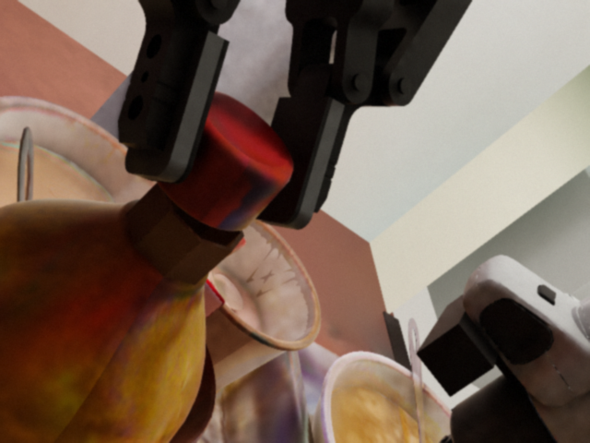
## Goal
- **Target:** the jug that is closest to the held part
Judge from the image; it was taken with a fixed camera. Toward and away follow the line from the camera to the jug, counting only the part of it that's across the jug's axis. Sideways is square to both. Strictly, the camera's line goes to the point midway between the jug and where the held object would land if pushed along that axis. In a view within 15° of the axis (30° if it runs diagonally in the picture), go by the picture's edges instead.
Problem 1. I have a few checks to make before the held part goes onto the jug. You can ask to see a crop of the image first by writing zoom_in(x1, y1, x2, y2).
zoom_in(50, 50, 290, 290)
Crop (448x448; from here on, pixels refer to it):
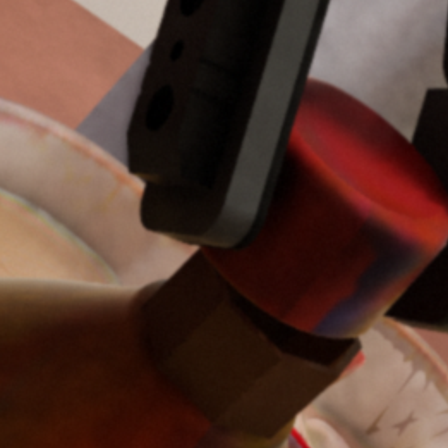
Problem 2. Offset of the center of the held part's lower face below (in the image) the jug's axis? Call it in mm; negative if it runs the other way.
-5.4
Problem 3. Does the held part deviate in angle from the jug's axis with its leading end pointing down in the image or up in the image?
Down
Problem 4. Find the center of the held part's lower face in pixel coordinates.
[277, 254]
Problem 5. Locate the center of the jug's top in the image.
[286, 295]
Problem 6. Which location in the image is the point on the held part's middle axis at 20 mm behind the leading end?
[355, 159]
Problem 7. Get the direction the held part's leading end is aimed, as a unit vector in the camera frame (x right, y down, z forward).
[-0.62, 0.67, 0.42]
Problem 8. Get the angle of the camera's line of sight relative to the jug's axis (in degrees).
61 deg
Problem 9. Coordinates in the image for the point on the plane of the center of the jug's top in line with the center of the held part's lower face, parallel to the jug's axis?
[260, 270]
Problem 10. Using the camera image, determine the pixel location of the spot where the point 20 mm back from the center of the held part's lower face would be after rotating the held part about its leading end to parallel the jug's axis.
[365, 169]
